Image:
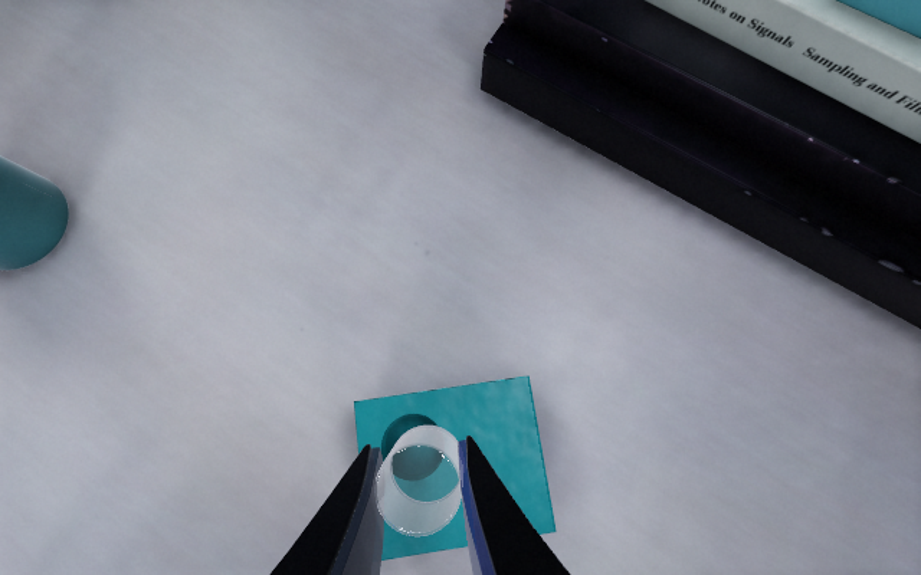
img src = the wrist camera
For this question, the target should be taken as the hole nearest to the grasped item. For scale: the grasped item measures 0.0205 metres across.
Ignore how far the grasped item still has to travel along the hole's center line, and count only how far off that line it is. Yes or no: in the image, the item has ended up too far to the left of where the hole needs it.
No
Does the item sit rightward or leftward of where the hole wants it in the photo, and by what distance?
Rightward, 6.8 mm
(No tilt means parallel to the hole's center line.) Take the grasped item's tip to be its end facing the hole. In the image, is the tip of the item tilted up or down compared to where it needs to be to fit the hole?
up
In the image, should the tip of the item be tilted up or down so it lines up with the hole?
down
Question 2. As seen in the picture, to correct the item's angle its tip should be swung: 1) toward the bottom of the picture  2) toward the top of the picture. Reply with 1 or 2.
1
